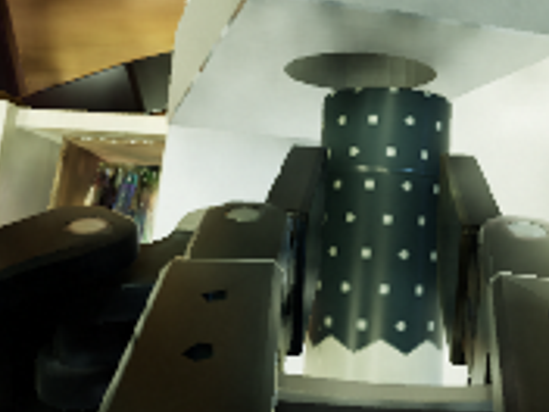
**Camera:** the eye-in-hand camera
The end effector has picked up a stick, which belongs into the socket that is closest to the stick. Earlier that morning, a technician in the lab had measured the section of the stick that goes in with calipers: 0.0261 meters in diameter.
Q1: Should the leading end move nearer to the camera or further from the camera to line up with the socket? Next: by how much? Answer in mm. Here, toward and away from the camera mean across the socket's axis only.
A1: Unclear from this view: somewhere between 1.0 mm nearer and 10.0 mm further. A closer look or another angle would help.
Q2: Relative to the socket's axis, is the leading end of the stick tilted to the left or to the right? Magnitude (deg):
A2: 0.8° right
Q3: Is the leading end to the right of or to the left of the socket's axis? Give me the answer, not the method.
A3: Right
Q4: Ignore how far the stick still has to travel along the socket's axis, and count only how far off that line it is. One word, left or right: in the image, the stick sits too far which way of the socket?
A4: right
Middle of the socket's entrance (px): (360, 73)
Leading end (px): (387, 100)
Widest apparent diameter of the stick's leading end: 129 px
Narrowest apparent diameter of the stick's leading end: 27 px
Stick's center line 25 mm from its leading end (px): (382, 227)
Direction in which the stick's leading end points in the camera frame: [0.04, -0.97, 0.24]
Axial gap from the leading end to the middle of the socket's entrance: 6.0 mm
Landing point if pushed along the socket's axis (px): (388, 71)
